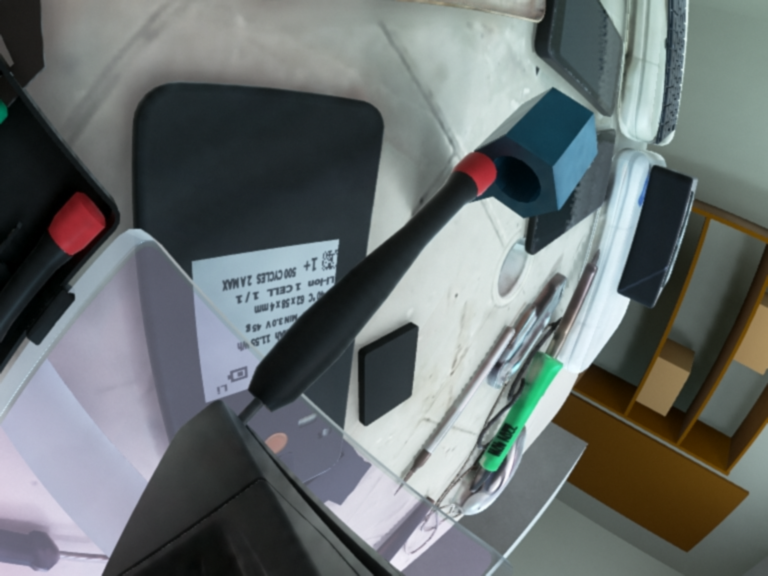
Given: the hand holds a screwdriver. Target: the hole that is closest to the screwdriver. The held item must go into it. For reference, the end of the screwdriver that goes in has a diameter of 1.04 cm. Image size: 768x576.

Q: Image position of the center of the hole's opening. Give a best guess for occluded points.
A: (515, 180)
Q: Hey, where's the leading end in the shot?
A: (480, 167)
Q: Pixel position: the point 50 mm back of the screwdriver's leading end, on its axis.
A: (370, 283)
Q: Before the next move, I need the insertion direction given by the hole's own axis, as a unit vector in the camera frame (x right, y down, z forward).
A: [0.65, -0.70, 0.28]
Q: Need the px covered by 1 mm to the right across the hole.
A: 3.7
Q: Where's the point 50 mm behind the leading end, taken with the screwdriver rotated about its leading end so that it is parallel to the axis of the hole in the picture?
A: (358, 294)
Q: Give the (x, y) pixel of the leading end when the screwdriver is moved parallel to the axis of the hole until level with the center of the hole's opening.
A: (484, 163)
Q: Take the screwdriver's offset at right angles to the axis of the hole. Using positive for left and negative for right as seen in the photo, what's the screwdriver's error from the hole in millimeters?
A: +9 mm
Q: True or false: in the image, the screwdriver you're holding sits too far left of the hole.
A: True
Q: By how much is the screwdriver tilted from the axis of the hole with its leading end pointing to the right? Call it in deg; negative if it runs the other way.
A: -1
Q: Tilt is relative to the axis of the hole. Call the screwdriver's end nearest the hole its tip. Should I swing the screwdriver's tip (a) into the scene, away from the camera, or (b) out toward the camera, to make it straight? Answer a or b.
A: b
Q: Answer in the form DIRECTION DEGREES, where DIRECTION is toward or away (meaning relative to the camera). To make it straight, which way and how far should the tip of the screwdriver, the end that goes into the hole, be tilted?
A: toward 12
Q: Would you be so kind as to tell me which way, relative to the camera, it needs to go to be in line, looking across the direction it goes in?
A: Toward the camera
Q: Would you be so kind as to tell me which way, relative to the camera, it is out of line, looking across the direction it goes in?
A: Away from the camera
